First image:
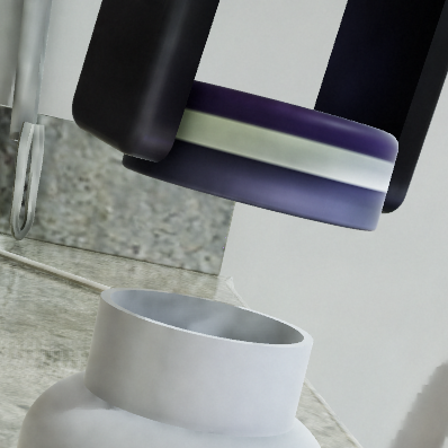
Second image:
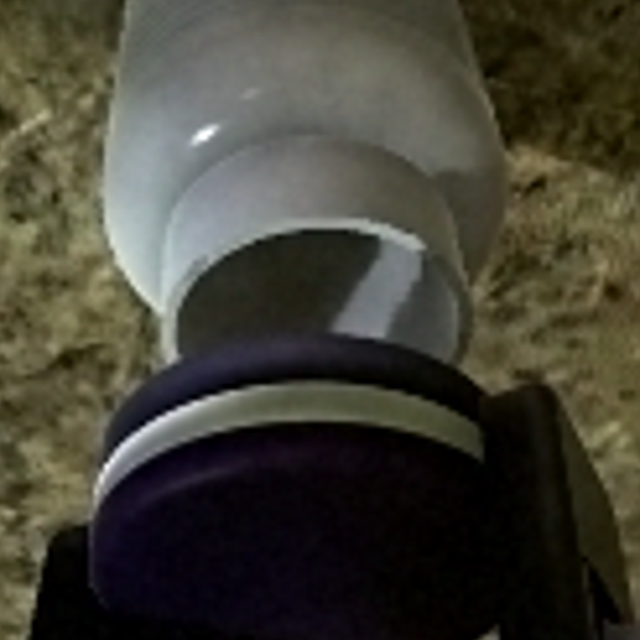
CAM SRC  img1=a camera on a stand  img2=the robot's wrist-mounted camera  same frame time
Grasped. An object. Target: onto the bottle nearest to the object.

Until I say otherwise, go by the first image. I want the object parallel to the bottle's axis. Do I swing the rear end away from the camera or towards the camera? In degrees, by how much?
1° towards

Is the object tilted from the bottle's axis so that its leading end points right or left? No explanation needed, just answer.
left

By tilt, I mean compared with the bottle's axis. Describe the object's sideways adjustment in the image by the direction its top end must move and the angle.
Left, 2°

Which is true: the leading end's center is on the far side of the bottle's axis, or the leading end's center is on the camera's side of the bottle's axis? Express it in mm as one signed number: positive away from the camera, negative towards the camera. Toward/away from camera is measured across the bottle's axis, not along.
-0.1
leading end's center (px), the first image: [248, 198]
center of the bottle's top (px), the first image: [207, 315]
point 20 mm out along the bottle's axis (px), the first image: [235, 189]
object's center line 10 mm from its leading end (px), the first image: [265, 133]
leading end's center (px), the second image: [307, 471]
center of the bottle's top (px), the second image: [317, 337]
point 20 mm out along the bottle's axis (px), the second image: [330, 480]
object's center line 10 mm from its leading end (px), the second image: [310, 555]
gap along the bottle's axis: 19.2 mm
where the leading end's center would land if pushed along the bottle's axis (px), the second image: [297, 334]
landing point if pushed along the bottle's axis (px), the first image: [221, 319]

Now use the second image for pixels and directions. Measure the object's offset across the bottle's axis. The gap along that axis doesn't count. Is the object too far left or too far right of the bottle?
left

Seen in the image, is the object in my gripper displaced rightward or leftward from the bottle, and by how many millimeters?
Leftward, 2.1 mm
